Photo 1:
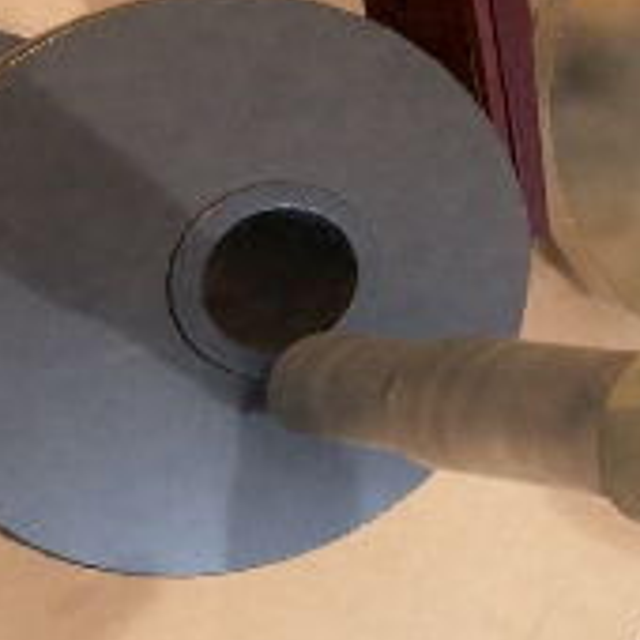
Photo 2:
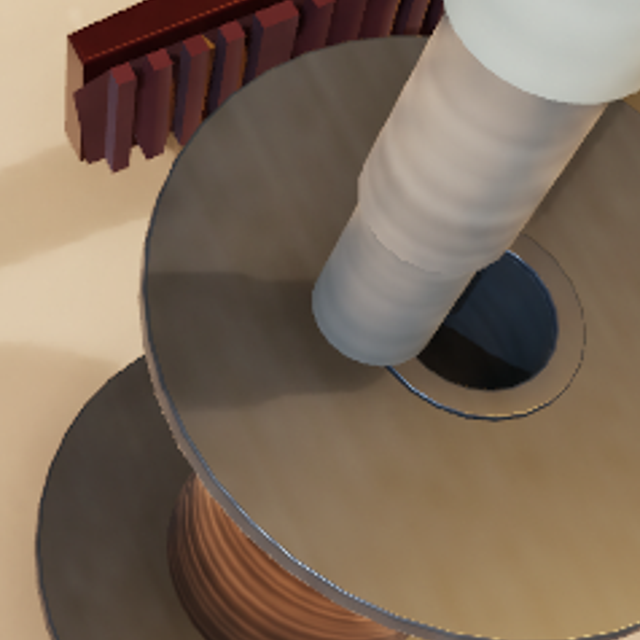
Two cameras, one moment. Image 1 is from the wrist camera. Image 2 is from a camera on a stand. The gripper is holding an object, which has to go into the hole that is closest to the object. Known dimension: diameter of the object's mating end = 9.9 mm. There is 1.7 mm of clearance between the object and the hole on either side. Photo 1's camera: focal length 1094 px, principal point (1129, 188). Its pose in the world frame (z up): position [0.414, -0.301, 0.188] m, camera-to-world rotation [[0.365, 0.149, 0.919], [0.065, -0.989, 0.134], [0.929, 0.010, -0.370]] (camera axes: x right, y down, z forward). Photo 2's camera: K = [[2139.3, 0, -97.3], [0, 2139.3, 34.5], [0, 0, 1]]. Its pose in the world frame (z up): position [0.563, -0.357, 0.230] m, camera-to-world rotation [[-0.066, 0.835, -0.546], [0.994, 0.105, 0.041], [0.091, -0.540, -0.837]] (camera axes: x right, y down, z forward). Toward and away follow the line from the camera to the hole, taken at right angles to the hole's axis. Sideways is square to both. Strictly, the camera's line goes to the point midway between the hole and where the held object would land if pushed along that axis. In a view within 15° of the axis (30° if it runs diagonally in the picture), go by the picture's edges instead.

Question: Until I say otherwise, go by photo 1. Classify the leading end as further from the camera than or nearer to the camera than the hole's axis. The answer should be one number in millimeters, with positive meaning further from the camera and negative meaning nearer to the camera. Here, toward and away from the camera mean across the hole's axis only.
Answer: 3.4

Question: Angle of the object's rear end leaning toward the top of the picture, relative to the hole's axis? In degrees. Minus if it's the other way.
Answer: 0
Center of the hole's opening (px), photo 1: (284, 278)
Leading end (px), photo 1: (317, 382)
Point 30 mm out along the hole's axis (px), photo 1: (507, 293)
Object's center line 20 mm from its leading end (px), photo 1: (460, 401)
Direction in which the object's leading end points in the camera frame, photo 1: [-0.92, -0.02, 0.38]
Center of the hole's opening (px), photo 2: (474, 311)
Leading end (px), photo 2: (369, 314)
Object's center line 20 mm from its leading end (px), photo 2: (442, 194)
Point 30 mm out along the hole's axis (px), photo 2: (606, 130)
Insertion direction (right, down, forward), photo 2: [-0.09, 0.54, 0.84]
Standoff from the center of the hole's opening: 2.9 mm
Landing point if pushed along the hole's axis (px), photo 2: (360, 330)
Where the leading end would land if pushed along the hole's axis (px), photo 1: (298, 380)
